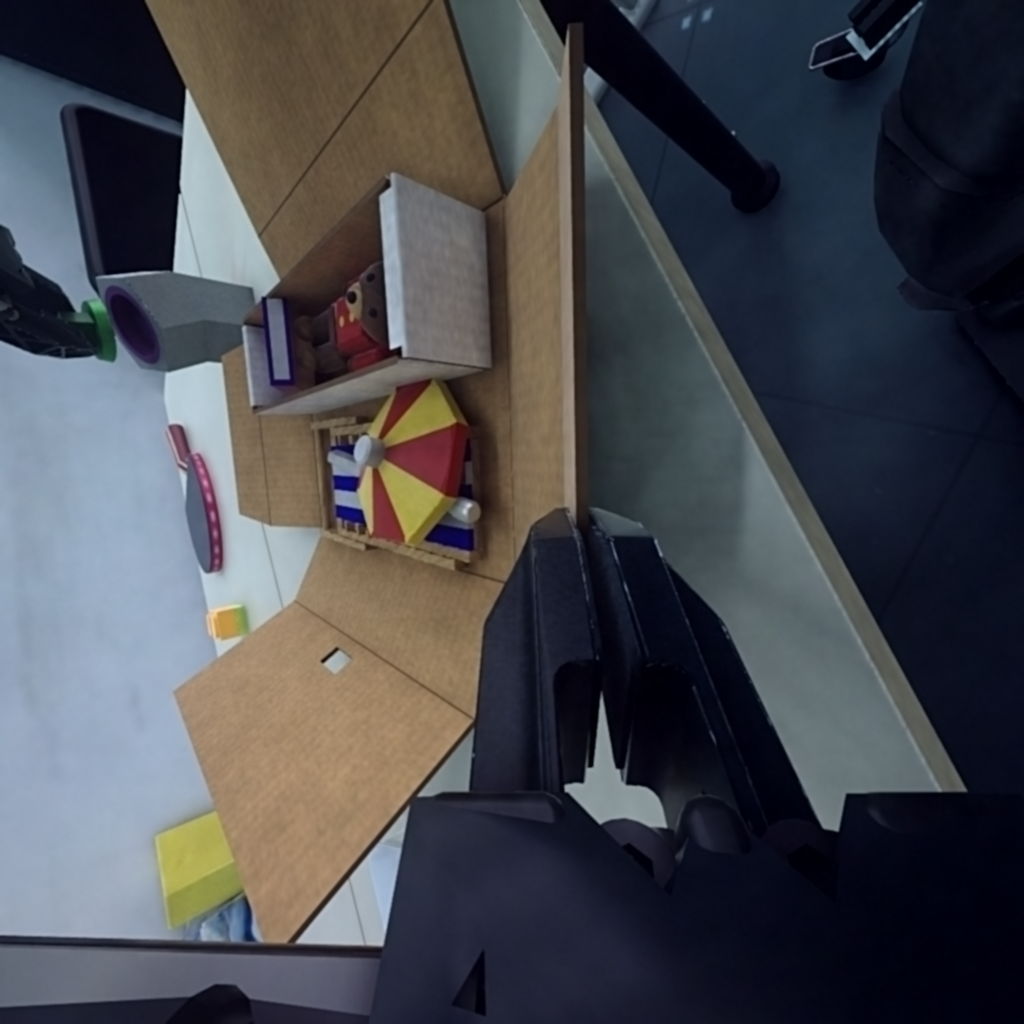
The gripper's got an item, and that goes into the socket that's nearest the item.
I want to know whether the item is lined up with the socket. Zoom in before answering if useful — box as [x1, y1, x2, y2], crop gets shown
[40, 260, 180, 400]
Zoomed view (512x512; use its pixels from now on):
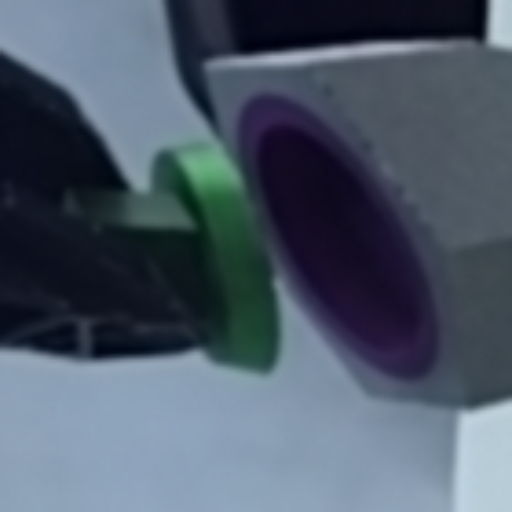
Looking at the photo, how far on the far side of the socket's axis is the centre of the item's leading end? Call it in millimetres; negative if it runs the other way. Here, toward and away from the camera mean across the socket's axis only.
2.5
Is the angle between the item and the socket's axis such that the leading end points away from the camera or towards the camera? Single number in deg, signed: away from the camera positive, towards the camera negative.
-8
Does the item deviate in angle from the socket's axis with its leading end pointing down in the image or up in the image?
down
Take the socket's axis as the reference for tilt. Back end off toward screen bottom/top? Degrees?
Toward screen top, 15°
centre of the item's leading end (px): (239, 261)
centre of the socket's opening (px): (338, 243)
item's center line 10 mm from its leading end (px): (171, 258)
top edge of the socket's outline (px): (274, 124)
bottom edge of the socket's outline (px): (398, 354)
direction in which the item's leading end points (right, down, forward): [0.59, -0.25, 0.77]
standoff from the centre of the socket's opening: 16.7 mm
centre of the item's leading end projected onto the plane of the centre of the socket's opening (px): (332, 243)
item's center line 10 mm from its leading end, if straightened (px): (179, 272)
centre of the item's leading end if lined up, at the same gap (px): (245, 260)
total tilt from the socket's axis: 17°
